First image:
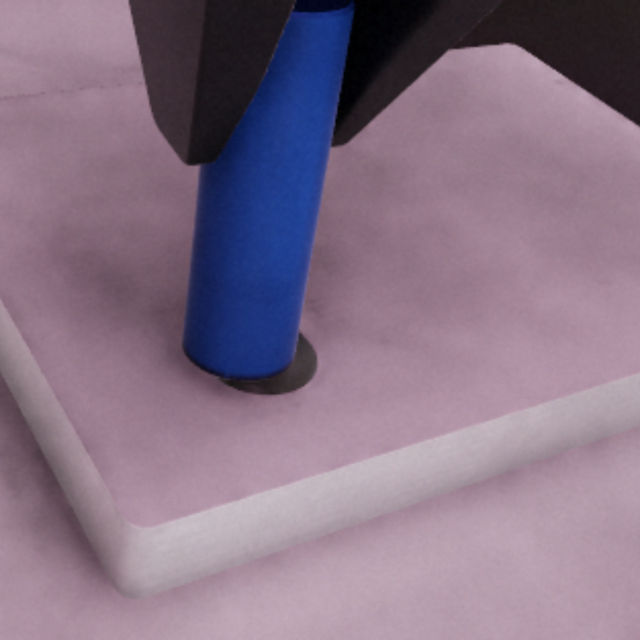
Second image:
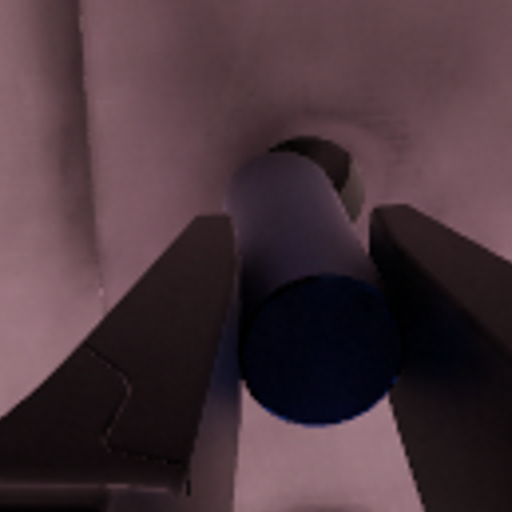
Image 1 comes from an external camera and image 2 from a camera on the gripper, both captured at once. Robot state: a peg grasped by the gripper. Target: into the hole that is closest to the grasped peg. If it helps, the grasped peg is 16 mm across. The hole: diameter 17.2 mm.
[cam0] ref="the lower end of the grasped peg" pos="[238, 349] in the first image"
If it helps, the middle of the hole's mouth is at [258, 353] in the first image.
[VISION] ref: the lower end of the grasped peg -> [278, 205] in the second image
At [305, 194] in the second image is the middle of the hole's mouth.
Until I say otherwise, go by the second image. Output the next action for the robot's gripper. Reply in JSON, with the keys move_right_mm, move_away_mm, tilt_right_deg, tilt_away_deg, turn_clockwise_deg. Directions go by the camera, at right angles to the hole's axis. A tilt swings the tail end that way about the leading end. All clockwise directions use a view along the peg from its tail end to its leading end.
{"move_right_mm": 4.0, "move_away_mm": 0.2, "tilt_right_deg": -2, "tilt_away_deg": 6, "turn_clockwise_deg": 0}
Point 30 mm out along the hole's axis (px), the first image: [296, 173]
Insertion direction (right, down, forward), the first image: [-0.14, 0.77, 0.62]
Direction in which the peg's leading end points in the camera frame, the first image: [-0.11, 0.83, 0.55]
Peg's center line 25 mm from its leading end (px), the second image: [296, 265]
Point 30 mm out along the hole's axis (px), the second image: [330, 290]
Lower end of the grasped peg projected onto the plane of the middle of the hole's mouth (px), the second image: [277, 199]
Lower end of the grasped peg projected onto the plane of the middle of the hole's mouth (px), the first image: [235, 361]
